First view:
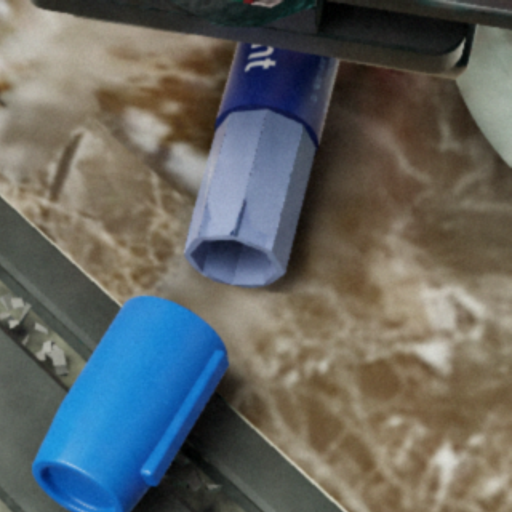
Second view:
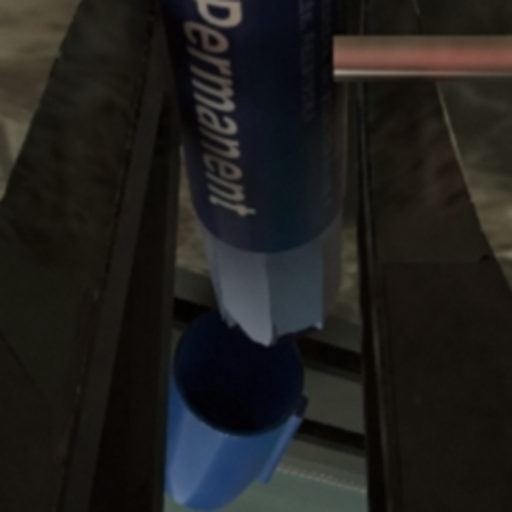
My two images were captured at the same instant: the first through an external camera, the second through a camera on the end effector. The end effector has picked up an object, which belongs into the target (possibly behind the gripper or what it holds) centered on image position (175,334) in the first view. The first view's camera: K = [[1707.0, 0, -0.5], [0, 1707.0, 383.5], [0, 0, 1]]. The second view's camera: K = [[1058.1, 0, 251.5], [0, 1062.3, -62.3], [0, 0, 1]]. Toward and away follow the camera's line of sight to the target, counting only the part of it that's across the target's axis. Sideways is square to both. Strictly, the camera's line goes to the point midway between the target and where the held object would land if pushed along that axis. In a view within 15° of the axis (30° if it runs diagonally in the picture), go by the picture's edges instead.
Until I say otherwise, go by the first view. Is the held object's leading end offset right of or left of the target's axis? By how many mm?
2.1 mm right
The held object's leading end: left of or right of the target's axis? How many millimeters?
2.1 mm right
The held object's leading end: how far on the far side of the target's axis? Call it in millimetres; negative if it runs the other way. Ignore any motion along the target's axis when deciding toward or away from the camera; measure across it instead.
2.7
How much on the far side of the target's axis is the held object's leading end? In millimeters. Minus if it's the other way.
2.7
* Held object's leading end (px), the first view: (233, 262)
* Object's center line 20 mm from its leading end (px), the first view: (257, 171)
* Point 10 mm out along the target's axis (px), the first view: (201, 291)
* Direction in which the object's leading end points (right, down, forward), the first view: [-0.28, 0.87, -0.41]
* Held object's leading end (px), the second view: (276, 284)
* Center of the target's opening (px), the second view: (239, 367)
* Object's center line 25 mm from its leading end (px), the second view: (269, 193)
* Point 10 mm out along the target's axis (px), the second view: (252, 337)
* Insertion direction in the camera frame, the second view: [-0.20, 0.72, 0.67]
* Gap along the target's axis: 20.1 mm
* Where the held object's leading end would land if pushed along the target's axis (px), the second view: (249, 349)
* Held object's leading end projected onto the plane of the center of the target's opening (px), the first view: (182, 347)
